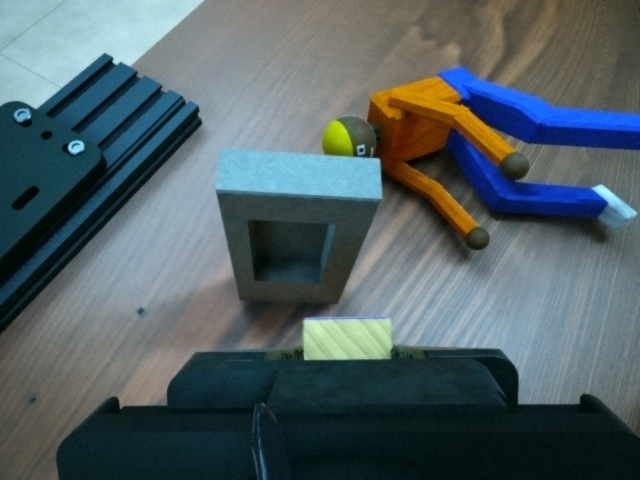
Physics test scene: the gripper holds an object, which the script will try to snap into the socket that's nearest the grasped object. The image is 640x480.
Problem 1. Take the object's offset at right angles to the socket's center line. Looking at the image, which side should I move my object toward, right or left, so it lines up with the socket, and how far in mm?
Left, 26 mm
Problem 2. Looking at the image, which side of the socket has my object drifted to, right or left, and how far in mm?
Right, 26 mm
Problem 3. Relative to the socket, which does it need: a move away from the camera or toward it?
toward
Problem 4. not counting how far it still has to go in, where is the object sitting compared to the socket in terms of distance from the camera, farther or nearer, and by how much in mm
farther, 8 mm
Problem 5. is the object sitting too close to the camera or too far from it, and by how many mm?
too far from the camera, 8 mm
